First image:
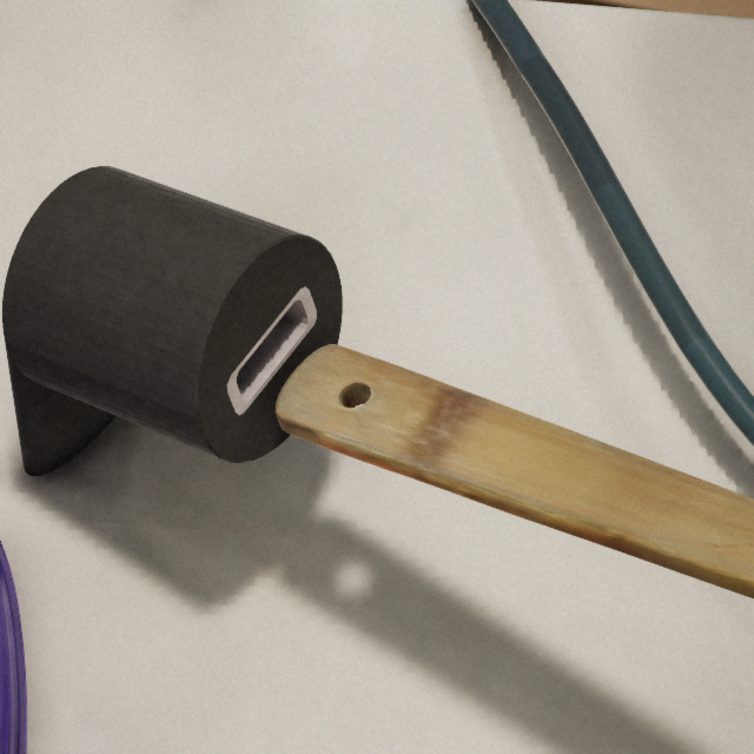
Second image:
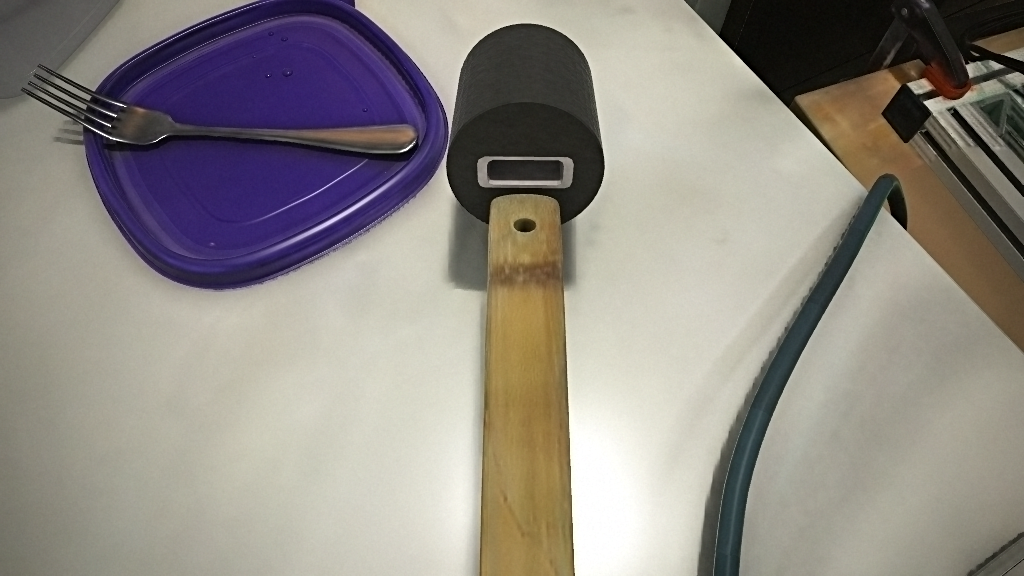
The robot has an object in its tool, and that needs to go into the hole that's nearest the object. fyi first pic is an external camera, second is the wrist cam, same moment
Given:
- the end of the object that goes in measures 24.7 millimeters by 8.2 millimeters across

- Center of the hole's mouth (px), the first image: (272, 350)
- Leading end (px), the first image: (293, 382)
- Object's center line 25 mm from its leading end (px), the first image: (378, 413)
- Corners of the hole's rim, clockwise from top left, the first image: (299, 295), (310, 324), (245, 405), (233, 376)
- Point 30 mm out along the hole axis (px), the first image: (375, 390)
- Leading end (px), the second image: (524, 200)
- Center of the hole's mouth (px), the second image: (525, 172)
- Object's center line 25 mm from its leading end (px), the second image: (524, 245)
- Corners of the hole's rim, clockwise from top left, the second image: (486, 159), (564, 160), (562, 185), (487, 184)
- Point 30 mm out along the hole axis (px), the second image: (525, 226)
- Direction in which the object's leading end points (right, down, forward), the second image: [0.01, -0.70, 0.71]
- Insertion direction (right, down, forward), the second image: [0.02, -0.71, 0.70]
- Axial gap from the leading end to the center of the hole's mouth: 3.3 mm
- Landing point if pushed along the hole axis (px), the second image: (524, 195)
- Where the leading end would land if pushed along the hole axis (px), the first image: (282, 377)

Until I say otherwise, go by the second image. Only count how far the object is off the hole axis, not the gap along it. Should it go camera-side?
Yes.

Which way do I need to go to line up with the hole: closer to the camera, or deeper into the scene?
Closer to the camera.

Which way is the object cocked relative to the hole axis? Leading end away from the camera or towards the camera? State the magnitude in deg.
1° away

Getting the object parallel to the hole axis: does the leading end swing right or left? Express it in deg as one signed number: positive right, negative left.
0

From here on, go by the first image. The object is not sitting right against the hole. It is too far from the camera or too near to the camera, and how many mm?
Too far from the camera, by 8.5 mm.

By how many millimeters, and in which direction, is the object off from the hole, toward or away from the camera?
8.5 mm away from the camera
